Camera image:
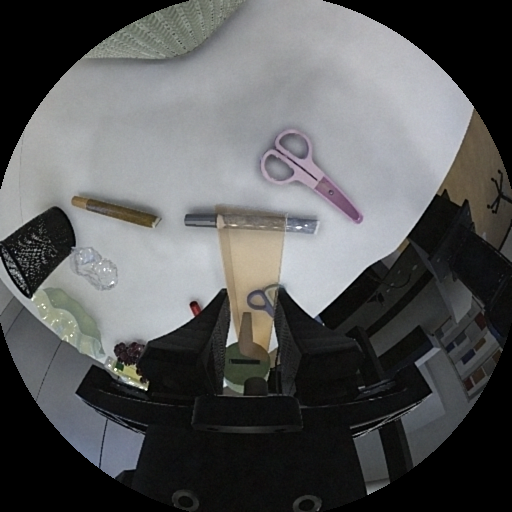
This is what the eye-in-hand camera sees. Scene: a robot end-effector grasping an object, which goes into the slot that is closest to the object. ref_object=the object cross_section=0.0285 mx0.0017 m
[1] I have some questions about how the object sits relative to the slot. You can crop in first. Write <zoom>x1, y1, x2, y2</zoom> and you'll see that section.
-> <zoom>200, 260, 320, 380</zoom>
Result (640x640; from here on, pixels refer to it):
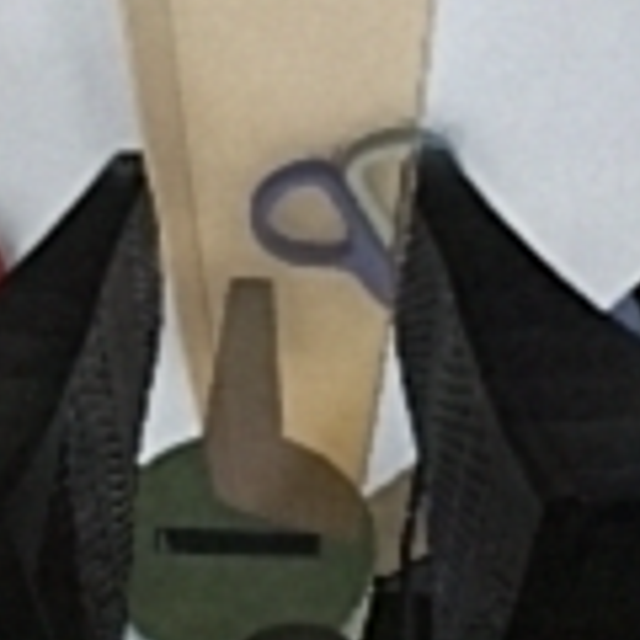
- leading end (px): [284, 519]
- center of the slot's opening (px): [237, 543]
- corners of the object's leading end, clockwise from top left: [218, 493], [356, 536], [353, 543], [214, 501]
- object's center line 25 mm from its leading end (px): [283, 476]
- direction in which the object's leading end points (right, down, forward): [0.00, 0.76, 0.64]
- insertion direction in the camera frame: [-0.01, 0.84, 0.54]
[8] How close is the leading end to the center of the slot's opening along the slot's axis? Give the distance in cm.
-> Can't tell exactly from this far: about 0.40 to 2.70 cm. A closer look would help.
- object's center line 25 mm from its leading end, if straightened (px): [284, 461]
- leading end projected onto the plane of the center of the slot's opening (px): [285, 557]
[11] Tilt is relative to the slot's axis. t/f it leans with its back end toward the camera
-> true
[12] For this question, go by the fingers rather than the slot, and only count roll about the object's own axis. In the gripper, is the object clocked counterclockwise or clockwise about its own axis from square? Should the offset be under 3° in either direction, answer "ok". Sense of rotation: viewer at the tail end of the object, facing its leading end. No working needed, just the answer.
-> clockwise
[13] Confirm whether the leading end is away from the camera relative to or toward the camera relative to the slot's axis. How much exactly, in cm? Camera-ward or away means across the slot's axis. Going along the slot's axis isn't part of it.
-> 0.41 cm toward
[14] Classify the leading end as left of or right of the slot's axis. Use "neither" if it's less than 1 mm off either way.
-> right
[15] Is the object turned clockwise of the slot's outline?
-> Yes.
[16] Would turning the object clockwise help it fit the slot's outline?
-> No.
